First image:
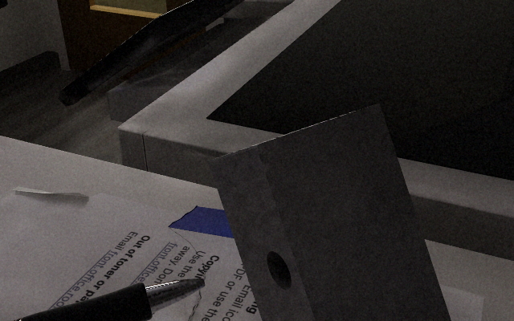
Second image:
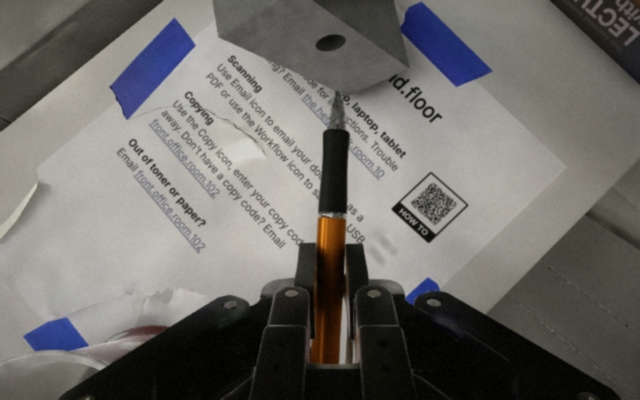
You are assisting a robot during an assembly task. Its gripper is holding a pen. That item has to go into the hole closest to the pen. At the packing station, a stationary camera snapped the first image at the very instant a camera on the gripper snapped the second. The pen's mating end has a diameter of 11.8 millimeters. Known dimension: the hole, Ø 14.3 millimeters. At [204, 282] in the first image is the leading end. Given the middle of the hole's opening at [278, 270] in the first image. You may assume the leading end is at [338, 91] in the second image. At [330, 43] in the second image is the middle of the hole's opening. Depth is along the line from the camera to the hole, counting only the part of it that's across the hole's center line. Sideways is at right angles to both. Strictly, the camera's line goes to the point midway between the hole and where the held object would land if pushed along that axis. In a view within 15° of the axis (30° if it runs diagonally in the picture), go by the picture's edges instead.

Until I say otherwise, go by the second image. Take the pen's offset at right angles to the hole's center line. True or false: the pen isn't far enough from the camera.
True

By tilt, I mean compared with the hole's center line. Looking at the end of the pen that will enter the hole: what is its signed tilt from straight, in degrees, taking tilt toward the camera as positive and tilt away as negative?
2.6°

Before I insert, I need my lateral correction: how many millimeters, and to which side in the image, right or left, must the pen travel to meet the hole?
1.0 mm, right

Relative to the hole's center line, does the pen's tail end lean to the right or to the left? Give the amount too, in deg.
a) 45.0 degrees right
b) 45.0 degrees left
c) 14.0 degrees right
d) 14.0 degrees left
d

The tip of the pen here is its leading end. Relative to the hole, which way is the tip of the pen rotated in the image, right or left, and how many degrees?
Right, 14.0 degrees
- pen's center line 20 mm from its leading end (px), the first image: [141, 302]
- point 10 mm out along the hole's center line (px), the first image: [254, 282]
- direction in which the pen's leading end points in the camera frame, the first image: [0.93, -0.25, 0.26]
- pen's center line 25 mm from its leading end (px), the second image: [335, 148]
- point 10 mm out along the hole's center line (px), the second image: [334, 62]
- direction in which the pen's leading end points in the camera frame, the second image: [0.05, -0.99, 0.12]
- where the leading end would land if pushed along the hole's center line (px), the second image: [326, 34]
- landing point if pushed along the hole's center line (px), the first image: [275, 248]
